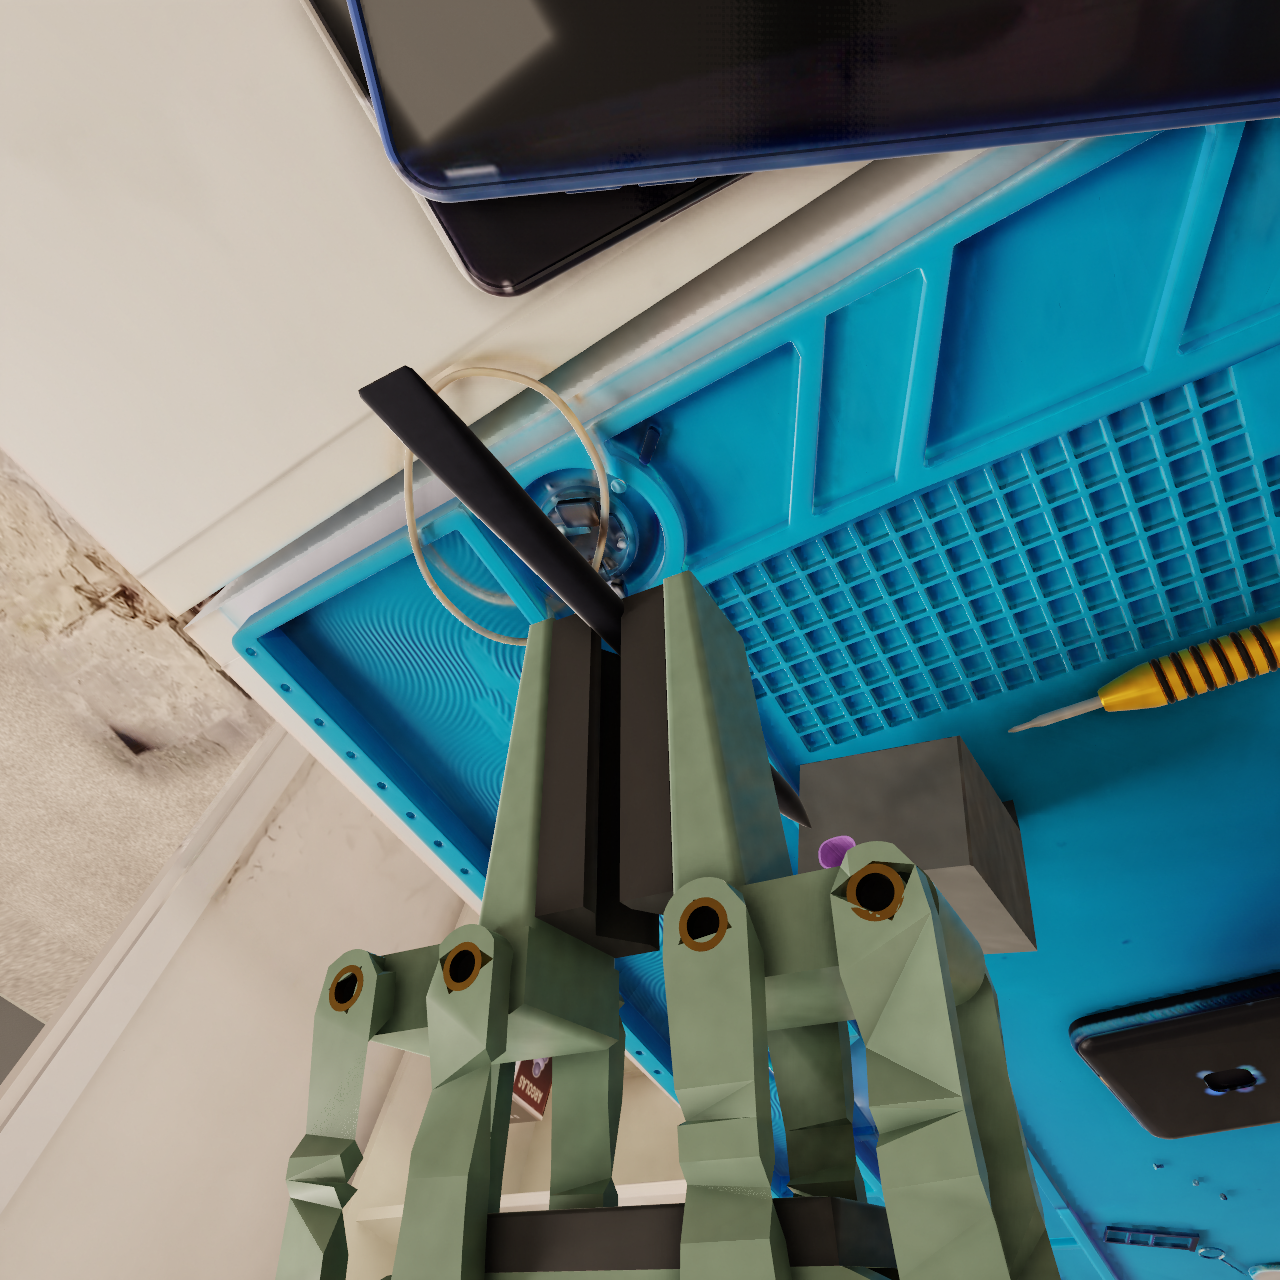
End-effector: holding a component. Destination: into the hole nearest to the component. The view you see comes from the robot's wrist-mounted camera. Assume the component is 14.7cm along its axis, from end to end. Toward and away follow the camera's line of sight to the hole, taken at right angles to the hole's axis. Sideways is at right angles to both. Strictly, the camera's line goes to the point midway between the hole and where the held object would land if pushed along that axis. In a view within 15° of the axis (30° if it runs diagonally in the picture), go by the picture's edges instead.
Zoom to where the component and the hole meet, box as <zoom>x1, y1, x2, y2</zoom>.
<zoom>750, 780, 880, 910</zoom>
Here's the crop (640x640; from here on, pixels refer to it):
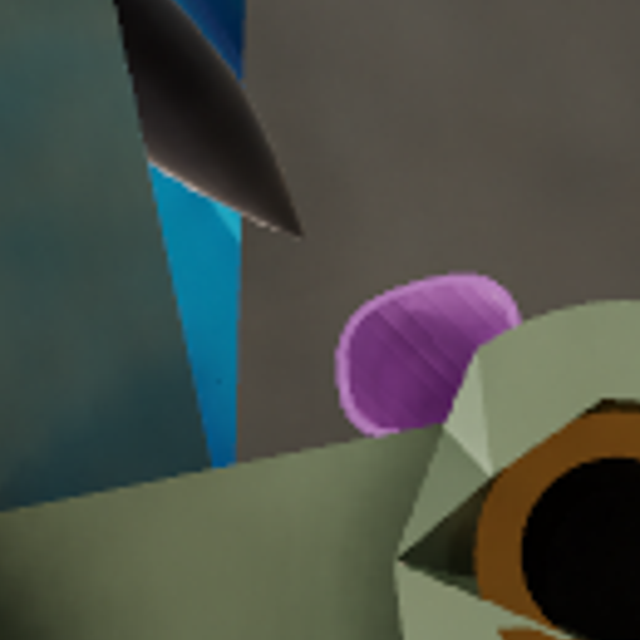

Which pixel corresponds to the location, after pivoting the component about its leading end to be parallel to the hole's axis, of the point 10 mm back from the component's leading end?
x=210, y=143

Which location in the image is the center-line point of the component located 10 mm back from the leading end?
x=225, y=157

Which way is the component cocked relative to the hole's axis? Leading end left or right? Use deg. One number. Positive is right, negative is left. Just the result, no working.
0

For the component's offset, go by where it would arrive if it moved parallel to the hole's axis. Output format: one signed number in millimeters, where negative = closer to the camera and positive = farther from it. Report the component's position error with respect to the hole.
3

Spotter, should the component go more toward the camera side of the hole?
Yes

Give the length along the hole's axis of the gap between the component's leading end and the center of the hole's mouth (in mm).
11

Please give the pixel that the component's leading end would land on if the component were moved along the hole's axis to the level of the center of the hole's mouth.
x=389, y=326

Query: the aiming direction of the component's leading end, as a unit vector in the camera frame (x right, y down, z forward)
[0.48, 0.51, 0.71]

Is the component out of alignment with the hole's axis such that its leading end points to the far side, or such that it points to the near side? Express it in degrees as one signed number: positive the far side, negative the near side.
6

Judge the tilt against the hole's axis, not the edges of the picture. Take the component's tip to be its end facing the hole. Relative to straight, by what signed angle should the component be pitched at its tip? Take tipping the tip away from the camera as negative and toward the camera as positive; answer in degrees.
+6°

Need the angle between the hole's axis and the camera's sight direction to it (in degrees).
33

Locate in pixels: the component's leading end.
x=299, y=234

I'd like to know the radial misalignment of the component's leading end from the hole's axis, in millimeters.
3
